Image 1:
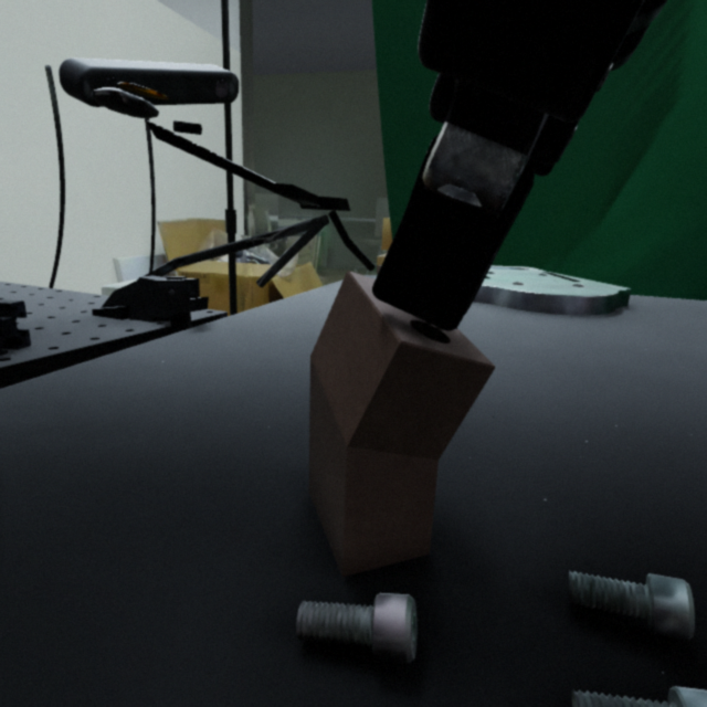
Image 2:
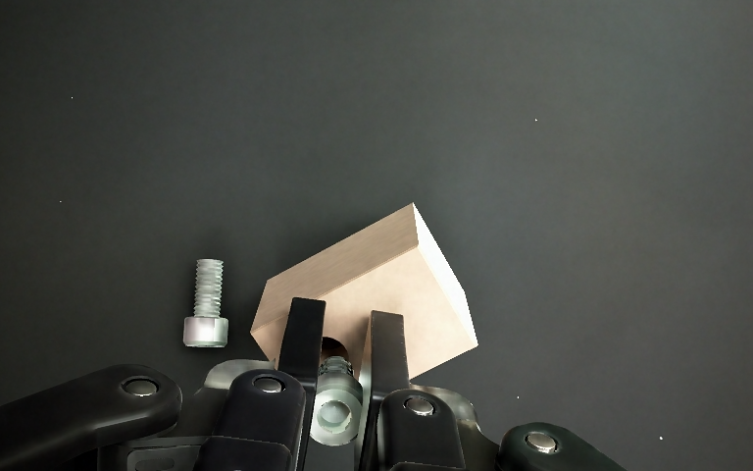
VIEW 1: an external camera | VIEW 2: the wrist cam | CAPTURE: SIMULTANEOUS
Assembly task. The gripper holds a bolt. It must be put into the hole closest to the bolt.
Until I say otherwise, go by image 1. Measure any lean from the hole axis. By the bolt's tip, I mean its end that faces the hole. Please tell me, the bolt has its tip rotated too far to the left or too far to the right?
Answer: Too far to the right.

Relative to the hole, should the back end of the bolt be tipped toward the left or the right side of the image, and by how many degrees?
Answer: Toward the right side, 11 degrees

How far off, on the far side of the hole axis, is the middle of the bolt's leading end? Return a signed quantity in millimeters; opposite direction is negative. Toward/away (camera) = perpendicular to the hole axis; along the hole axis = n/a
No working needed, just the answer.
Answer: 2.9

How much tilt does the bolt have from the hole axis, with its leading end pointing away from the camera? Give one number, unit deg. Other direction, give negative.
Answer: -1
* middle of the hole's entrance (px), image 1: (430, 331)
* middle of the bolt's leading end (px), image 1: (442, 324)
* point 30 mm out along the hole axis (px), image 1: (491, 216)
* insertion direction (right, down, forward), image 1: [-0.39, 0.84, 0.38]
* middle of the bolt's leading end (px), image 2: (335, 372)
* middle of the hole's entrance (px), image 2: (324, 359)
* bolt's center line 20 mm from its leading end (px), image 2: (334, 407)
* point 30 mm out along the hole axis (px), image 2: (313, 437)
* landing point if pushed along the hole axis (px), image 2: (336, 367)
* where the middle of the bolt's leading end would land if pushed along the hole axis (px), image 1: (438, 332)

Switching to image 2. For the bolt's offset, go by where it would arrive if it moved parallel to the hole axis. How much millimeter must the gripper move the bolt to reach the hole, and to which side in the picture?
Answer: 3.0 mm to the left

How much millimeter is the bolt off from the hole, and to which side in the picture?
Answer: 3.0 mm to the right

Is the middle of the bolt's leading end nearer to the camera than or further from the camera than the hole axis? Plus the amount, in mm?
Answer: further, 1.8 mm
